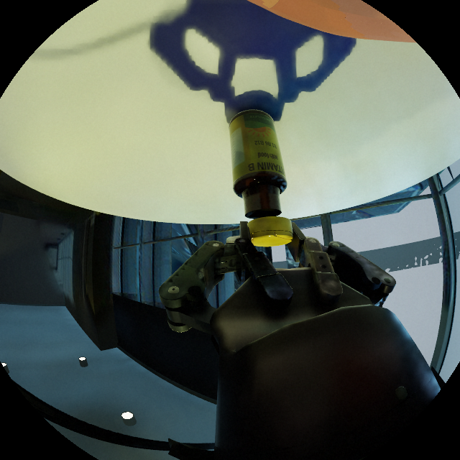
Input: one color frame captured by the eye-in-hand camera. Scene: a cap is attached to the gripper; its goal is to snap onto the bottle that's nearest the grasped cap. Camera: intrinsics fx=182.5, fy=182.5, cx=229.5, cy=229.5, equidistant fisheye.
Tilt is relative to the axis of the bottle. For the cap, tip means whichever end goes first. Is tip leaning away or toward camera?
away
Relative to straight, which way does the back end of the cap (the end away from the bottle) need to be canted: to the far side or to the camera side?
Far side
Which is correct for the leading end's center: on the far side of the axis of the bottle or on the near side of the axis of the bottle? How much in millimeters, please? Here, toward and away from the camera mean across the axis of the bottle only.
Unclear from this view: somewhere between 5.0 mm to the near side and 9.0 mm to the far side. I'd look again from closer, or from another side.
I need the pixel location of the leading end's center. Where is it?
(269, 224)
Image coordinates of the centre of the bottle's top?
(263, 214)
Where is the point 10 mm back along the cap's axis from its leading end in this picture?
(269, 234)
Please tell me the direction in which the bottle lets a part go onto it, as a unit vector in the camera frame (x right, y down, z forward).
[-0.05, -0.98, 0.19]
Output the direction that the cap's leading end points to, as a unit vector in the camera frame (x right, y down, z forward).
[0.00, -0.96, 0.27]
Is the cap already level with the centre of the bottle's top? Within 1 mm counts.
no
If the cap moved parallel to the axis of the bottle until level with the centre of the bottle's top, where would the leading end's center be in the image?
(268, 215)
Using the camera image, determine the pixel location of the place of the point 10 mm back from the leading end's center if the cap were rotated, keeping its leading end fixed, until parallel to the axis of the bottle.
(270, 235)
